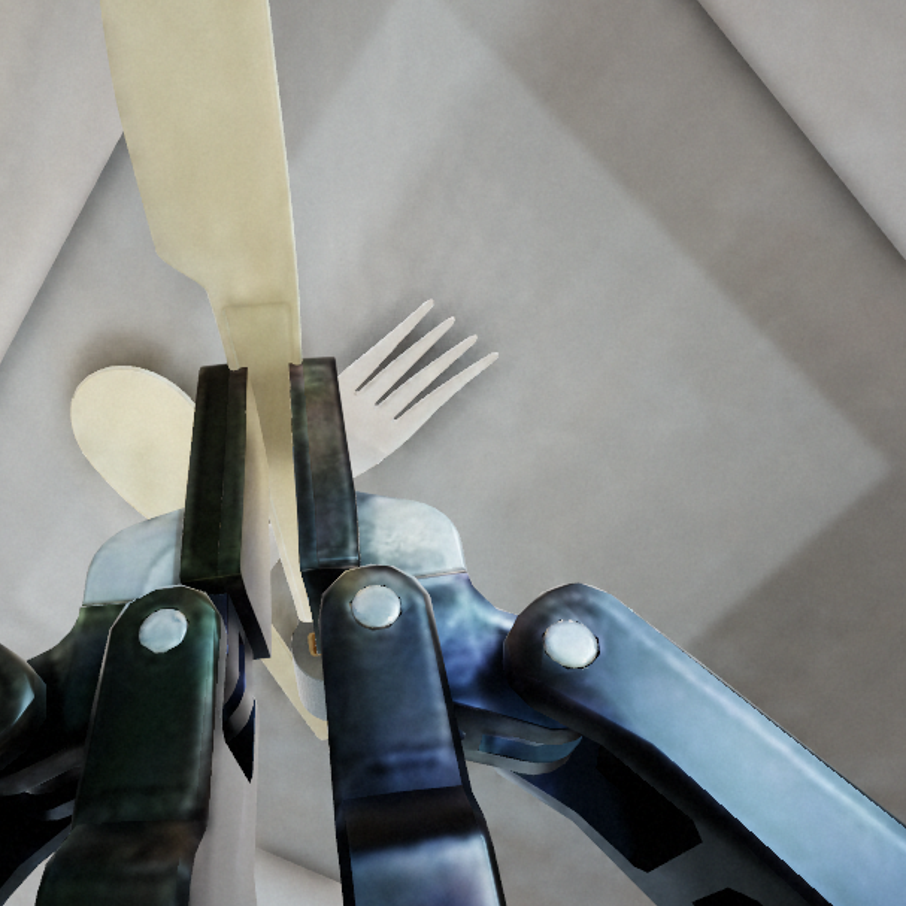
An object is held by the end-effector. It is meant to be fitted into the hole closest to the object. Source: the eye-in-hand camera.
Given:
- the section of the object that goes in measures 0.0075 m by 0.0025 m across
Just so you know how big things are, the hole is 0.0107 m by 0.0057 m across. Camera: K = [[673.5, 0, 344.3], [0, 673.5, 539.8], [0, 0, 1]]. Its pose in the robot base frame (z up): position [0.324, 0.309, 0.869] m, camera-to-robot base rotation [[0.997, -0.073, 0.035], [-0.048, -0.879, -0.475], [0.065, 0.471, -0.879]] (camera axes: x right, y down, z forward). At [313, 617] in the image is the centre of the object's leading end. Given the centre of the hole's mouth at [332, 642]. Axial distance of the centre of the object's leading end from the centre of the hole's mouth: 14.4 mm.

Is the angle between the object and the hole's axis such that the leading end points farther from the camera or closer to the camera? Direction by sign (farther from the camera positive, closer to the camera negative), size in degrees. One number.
0
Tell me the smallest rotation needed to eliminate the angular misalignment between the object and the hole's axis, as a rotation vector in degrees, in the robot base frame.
[0, 1, -2]
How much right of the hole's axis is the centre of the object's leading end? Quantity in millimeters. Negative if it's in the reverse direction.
-4.0
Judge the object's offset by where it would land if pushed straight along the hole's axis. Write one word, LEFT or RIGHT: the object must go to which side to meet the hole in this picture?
RIGHT
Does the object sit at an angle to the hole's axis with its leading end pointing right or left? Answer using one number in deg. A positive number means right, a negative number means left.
2
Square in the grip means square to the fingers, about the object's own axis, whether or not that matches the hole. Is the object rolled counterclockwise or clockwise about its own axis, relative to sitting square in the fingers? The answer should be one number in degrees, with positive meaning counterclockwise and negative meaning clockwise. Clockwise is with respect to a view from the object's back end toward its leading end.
0
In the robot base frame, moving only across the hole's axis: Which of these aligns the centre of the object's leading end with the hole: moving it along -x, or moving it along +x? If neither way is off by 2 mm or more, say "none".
+x
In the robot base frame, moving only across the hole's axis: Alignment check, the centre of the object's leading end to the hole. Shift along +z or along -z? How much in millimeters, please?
-z, 0.5 mm
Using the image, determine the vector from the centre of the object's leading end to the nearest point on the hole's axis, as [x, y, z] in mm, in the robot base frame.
[4.0, 0.2, -0.5]
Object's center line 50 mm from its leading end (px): [288, 476]
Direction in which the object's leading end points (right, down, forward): [0.05, 0.57, 0.82]
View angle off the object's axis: 29°
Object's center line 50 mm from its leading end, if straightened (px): [298, 474]
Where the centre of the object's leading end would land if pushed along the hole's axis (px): [316, 646]
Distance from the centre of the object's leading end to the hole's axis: 4.1 mm
